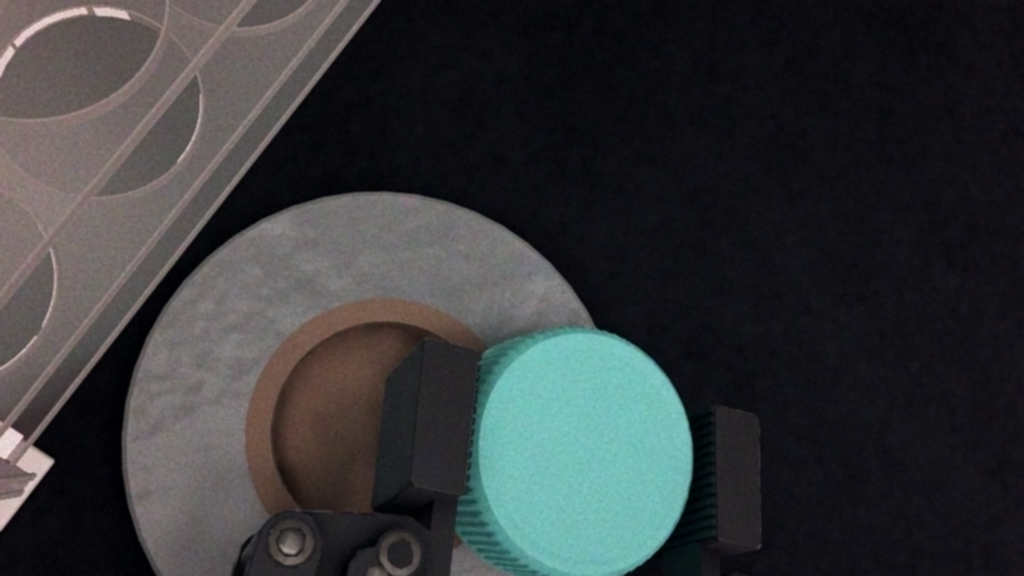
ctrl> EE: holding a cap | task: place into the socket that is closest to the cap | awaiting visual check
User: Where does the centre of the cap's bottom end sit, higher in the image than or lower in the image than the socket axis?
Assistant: Lower

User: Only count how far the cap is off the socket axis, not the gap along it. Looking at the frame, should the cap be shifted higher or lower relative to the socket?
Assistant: Higher
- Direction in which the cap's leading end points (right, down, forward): [-0.38, 0.20, 0.90]

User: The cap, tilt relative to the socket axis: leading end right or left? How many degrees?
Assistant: Left, 11°
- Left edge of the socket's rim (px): (270, 431)

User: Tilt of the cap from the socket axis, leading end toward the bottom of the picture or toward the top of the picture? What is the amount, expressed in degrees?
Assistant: Down, 3°

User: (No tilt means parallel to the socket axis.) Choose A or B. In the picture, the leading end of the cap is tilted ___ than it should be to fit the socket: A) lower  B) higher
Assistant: A
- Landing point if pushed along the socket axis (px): (520, 453)
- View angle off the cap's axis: 24°

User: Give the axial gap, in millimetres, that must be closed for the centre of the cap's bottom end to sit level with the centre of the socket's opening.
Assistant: Unclear when looking along the axis: probably 11 to 26 mm. A look from the side would help.
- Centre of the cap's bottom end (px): (545, 454)
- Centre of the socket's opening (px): (385, 431)
